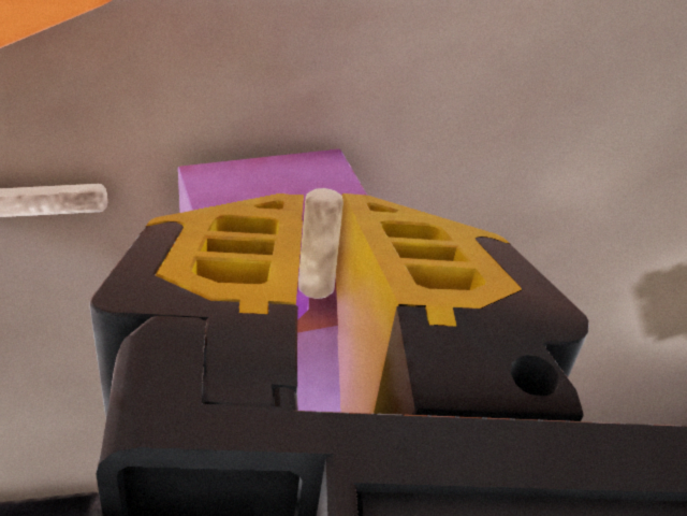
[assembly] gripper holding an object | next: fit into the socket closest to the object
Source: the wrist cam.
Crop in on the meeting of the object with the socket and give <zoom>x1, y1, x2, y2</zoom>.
<zoom>220, 160, 430, 370</zoom>
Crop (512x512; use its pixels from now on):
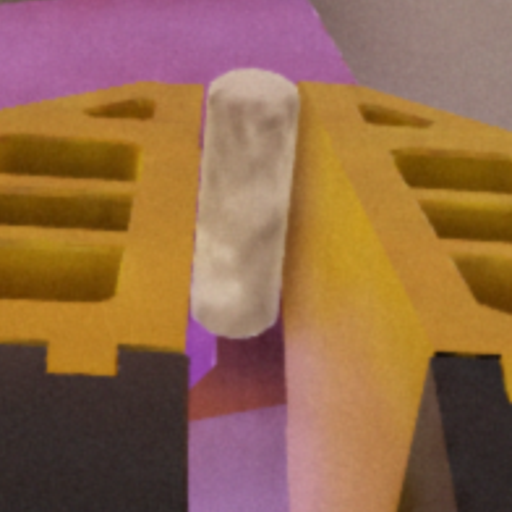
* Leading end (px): (232, 320)
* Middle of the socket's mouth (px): (148, 345)
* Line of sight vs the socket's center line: 45°
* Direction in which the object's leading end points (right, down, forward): [-0.10, 0.87, 0.49]
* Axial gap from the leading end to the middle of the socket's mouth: 4.4 mm
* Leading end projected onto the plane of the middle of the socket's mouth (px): (229, 356)
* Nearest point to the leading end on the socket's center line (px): (151, 309)
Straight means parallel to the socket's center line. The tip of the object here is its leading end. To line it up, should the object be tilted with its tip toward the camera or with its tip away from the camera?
Tilt it 12° with its tip away from the camera.
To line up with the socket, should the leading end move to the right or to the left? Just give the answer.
Left
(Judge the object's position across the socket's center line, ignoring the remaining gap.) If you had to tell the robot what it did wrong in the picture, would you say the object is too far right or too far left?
I'd say it's too far right.
